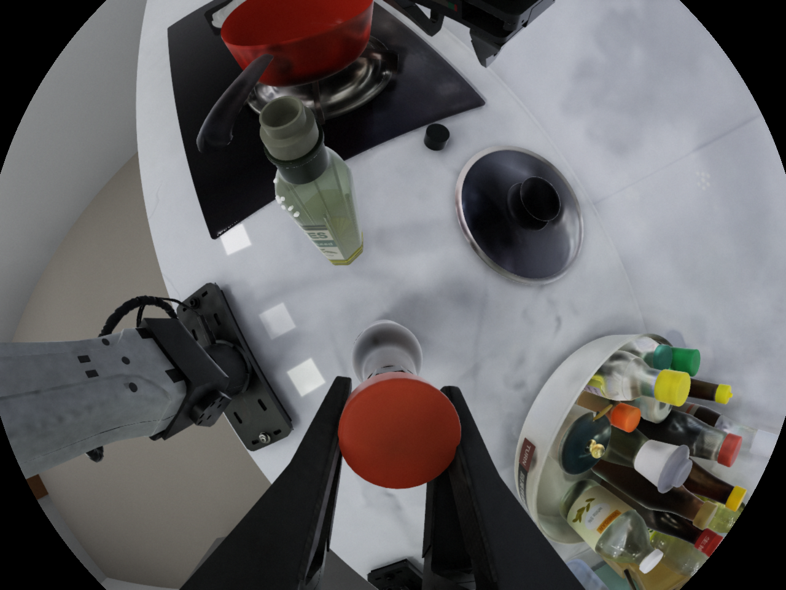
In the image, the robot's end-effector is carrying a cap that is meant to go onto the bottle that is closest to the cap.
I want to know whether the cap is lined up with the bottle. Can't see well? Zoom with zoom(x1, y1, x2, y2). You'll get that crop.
zoom(320, 330, 490, 500)
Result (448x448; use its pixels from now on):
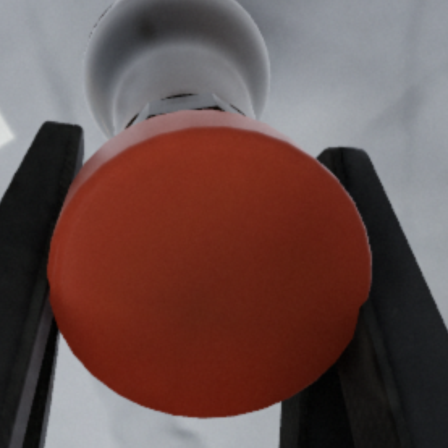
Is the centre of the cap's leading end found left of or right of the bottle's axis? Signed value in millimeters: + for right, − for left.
-0.4
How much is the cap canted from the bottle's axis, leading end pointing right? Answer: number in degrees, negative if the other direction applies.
-3
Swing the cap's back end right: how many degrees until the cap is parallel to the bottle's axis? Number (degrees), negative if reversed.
-3
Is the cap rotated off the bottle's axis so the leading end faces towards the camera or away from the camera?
Away
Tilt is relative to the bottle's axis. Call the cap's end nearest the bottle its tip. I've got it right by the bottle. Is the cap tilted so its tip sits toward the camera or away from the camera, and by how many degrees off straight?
Tip away from the camera, 3°
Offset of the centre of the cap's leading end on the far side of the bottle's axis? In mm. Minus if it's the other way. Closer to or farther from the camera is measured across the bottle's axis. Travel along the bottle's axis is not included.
-2.6
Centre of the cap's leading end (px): x=200, y=241
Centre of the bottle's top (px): x=194, y=188
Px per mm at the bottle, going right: 7.0
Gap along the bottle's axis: 27.1 mm
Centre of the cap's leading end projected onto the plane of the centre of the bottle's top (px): x=188, y=171
